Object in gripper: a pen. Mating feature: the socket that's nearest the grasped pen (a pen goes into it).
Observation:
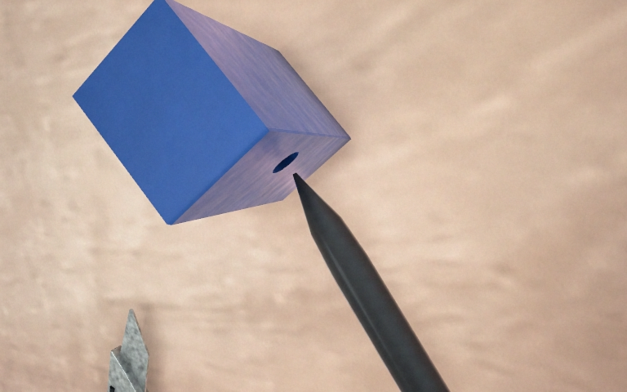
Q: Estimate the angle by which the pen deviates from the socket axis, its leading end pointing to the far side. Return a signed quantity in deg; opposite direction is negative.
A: 1
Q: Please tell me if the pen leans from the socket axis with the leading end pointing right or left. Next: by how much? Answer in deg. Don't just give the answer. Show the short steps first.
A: Leading end at (294, 173)
50 mm back along its center line: (412, 370)
If it were straight, that would be at (437, 352)
The difference has a component of 30.5 px left
At about 4.69 px/mm, that's 30.5 / 4.69 = 6.5 mm
Its tail end leans asin(6.5 / 50) = 7° that way, so its leading end points right
So: right, 7°
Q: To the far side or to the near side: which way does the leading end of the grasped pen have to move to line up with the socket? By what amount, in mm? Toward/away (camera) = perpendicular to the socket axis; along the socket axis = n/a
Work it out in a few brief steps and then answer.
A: Leading end at (294, 173), socket at (285, 162)
Gap along the axis ≈ 2.9 mm
Pushed straight in, it lands at (286, 164)
Its miss has a component of 1.6 px to the far side
Scale that way ≈ 0.99 px/mm
Offset = 1.6 / 0.99 = 1.6 mm
So: near side, 1.6 mm
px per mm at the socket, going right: 4.4
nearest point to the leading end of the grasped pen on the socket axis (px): (293, 172)
